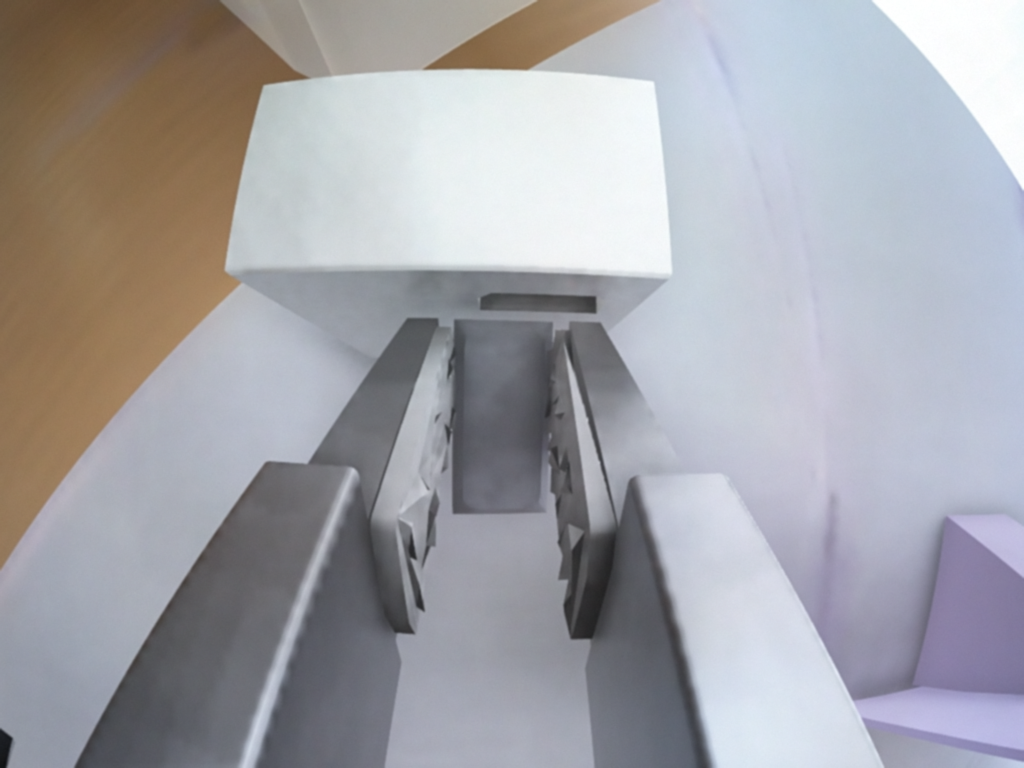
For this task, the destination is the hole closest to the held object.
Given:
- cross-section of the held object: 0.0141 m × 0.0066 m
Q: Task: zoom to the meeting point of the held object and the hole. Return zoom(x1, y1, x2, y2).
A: zoom(300, 250, 690, 640)
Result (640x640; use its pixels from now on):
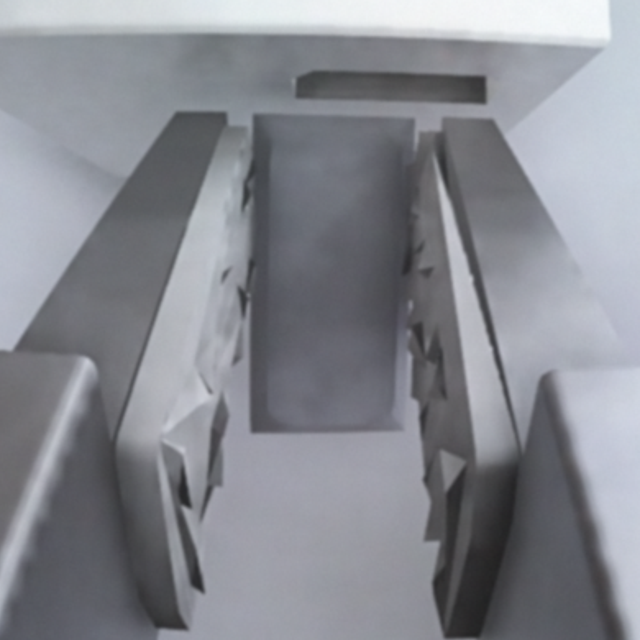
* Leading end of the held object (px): (333, 115)
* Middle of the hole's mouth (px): (396, 87)
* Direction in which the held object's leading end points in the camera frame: [0.02, -1.00, -0.08]
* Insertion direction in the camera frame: [0.02, -1.00, 0.09]
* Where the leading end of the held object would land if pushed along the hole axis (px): (333, 92)
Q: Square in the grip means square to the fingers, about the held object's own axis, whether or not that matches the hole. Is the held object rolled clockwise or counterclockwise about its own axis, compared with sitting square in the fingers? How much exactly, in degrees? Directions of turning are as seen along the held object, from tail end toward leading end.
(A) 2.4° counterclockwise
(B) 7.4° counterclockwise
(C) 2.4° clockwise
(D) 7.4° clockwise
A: D
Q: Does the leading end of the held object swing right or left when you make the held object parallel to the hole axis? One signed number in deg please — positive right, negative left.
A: -0.5
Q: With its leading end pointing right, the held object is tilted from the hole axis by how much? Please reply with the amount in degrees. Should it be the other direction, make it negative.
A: 0.5
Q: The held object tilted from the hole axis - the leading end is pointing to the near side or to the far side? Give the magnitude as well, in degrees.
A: 9.6° to the near side
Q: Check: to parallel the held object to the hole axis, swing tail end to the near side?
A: Yes
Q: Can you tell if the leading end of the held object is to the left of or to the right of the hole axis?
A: Left
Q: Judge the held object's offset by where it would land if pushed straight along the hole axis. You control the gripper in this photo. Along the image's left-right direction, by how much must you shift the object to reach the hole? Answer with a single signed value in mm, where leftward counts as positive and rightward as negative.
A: -5 mm
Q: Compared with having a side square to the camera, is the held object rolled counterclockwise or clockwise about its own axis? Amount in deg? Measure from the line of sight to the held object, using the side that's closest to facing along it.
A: 6.6° clockwise
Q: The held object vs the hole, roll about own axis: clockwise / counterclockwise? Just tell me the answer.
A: Clockwise
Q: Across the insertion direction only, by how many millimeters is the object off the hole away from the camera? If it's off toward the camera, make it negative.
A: +2 mm
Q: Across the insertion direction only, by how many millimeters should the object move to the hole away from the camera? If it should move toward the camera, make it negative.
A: -2 mm
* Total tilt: 9.6°
